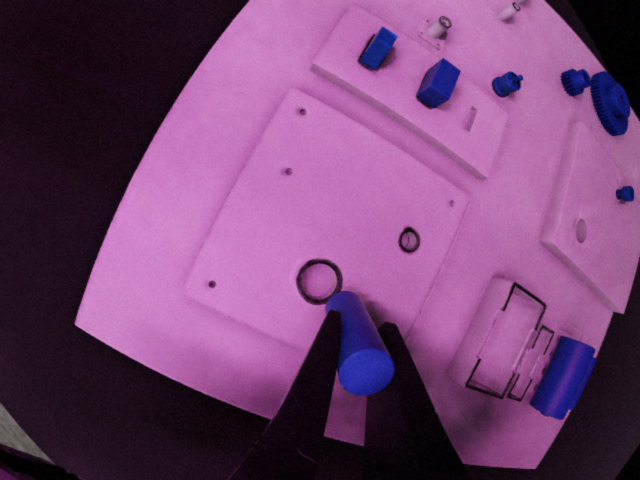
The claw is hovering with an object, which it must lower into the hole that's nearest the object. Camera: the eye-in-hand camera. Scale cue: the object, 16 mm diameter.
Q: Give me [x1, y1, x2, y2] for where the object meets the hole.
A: [240, 230, 430, 420]
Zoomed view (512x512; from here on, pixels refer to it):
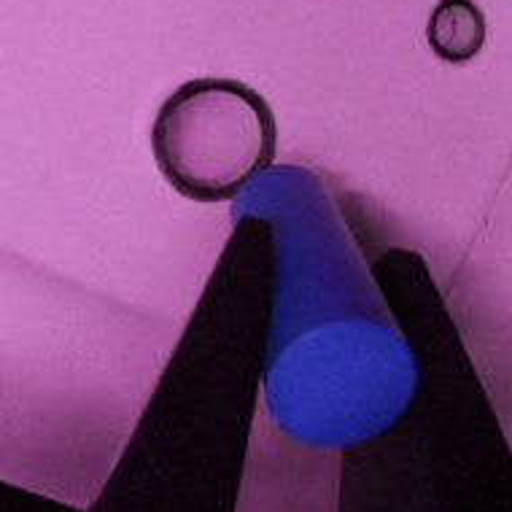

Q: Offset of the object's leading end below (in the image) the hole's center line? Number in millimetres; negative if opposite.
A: 8.1

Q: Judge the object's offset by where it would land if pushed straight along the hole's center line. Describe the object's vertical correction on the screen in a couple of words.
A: Move it up

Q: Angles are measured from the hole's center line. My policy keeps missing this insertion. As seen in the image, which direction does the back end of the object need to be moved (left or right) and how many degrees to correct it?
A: Right, 8.1 degrees

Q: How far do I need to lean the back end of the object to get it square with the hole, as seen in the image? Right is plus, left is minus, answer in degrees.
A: 8.1°

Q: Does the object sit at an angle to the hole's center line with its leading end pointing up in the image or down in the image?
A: Up

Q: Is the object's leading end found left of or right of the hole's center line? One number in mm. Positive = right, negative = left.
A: 6.2

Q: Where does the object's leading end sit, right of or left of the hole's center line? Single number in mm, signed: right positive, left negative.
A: 6.2
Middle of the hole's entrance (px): [214, 139]
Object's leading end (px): [280, 212]
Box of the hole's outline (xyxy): [165, 91, 262, 187]
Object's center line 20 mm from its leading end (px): [300, 268]
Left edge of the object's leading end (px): [228, 212]
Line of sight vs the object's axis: 23.6°
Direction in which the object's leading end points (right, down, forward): [-0.06, -0.18, 0.98]
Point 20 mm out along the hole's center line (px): [241, 162]
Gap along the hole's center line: 20.2 mm
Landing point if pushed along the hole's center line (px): [248, 183]
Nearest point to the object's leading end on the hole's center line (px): [241, 162]
